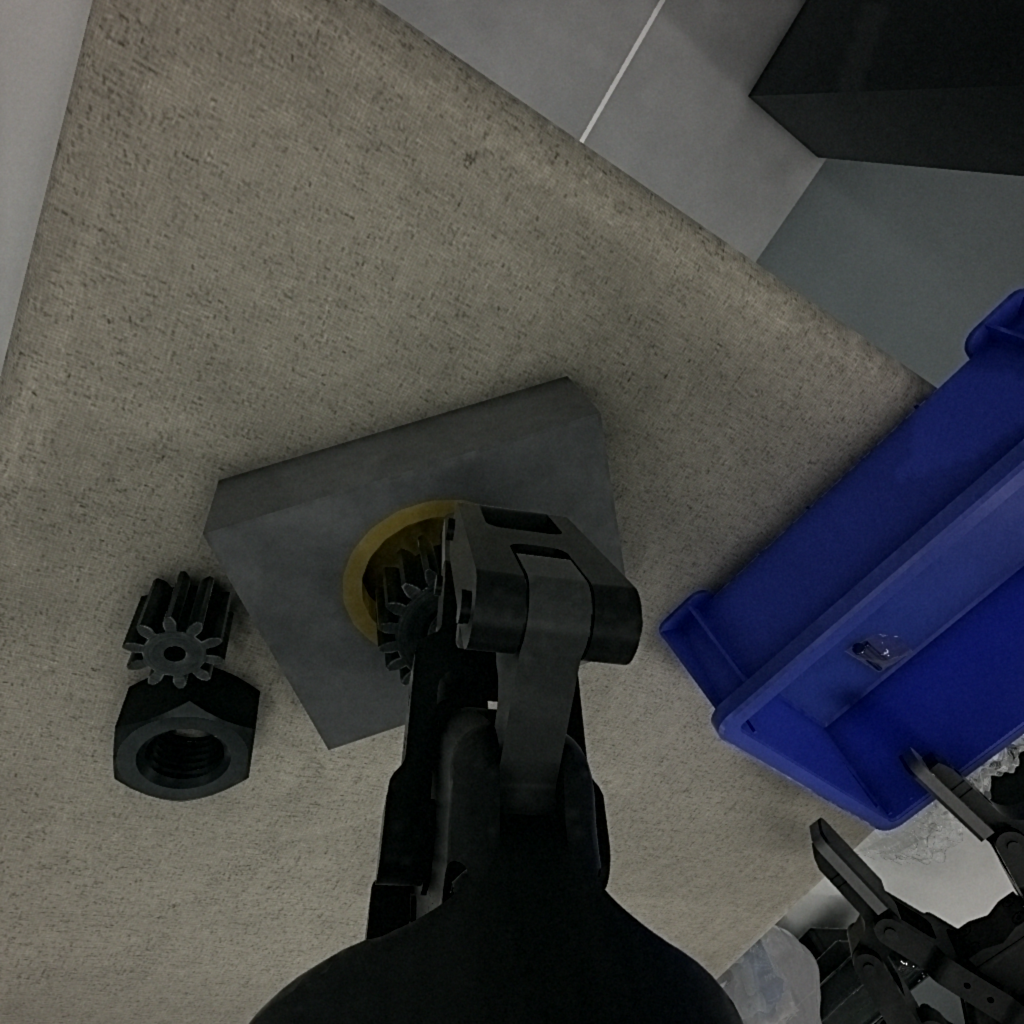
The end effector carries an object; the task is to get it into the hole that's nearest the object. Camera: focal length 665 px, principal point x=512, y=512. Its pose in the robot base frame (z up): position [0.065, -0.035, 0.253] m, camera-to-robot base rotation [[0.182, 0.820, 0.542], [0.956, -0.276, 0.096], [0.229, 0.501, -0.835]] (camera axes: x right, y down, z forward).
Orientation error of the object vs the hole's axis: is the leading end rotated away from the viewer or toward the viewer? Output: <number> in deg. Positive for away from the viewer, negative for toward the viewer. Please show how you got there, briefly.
If it were straight, the object would be seen about 38° from end-on
It's seen about 35° from end-on
Its tail end leans 38 - 35 = 3° toward the viewer, so its leading end points away from the viewer
So: +3
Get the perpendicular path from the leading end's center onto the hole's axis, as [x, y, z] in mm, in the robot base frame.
[-3.2, -2.7, 0.0]
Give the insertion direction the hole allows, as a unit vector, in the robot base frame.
[0.00, 0.00, -1.00]
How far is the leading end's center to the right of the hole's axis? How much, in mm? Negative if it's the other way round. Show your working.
Leading end at x=454, y=595, hole at x=442, y=584
Gap along the axis ≈ 3.3 mm
Pushed straight in, it lands at x=452, y=589
Its miss has a component of 9.0 px to the right
Scale that way ≈ 3.1 px/mm
Offset = 9.0 / 3.1 = 2.9 mm
So: +2.9
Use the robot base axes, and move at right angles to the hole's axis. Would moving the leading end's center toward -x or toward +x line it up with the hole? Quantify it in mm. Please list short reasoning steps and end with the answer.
Move to the right ≈ -2.9 mm, along [0.04, 1.00, 0.00]
Move away from the viewer ≈ -3.1 mm, along [1.00, -0.04, 0.00]
x: -2.9 × 0.04 + -3.1 × 1.0 = -3.2 mm
So: -x, 3.2 mm
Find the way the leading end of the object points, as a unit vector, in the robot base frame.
[0.07, 0.00, -1.00]
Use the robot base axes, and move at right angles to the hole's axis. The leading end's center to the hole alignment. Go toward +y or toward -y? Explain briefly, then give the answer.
Move to the right ≈ -2.9 mm, along [0.04, 1.00, 0.00]
Move away from the viewer ≈ -3.1 mm, along [1.00, -0.04, 0.00]
y: -2.9 × 1.0 + -3.1 × -0.04 = -2.8 mm
So: -y
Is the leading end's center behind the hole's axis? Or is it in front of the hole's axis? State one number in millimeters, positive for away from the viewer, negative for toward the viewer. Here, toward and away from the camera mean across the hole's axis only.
+3.1
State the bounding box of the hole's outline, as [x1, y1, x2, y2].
[361, 516, 518, 644]
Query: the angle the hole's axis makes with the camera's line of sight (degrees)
37°
